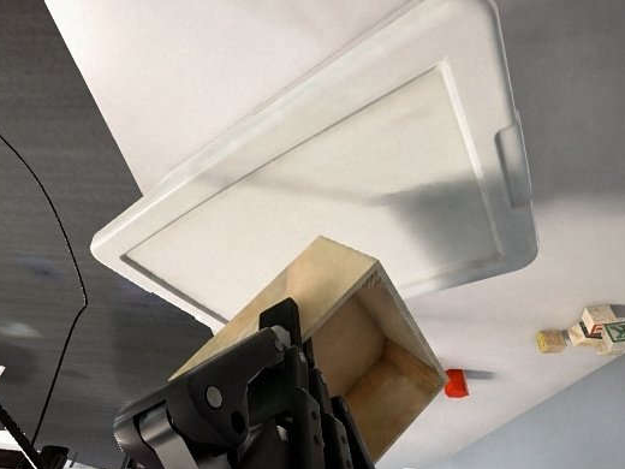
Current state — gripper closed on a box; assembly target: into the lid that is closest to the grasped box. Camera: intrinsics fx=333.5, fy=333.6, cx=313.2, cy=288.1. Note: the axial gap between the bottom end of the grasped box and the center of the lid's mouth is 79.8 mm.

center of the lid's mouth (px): (298, 255)
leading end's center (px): (302, 357)
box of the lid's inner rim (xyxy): [114, 56, 506, 334]
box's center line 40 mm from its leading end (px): (330, 388)
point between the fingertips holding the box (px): (285, 313)
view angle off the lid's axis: 48°
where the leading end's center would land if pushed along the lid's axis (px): (311, 274)

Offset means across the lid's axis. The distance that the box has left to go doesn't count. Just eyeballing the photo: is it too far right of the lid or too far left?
It's too far right.

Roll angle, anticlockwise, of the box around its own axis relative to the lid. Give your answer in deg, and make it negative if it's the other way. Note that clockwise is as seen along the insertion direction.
-4

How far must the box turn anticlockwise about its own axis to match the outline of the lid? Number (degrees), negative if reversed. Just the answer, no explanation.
4

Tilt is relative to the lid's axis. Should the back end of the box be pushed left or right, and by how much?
Left, 30°

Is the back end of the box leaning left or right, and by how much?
Right, 30°

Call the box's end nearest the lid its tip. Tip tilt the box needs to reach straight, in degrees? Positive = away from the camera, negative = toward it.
-35°

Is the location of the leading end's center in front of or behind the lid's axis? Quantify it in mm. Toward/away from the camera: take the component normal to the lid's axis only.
behind, 23 mm

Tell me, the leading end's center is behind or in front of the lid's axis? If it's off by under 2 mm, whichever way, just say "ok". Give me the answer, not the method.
behind
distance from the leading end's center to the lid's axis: 26 mm
